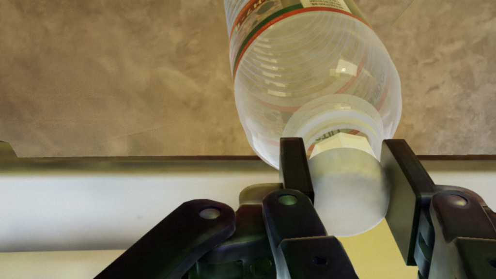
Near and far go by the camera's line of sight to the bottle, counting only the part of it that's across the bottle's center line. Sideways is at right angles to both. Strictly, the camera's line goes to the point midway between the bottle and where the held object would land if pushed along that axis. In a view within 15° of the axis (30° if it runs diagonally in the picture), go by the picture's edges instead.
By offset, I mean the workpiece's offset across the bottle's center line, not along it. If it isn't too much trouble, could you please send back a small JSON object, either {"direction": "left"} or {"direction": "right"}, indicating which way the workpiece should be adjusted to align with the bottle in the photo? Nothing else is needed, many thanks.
{"direction": "right"}
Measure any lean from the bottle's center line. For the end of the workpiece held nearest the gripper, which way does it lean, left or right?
left
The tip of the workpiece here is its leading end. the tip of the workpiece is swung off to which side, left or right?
right
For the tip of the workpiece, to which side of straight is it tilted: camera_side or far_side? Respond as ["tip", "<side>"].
["tip", "far_side"]
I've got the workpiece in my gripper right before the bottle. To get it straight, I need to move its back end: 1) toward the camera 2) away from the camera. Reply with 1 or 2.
2
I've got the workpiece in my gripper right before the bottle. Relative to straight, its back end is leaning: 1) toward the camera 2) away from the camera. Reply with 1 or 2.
1
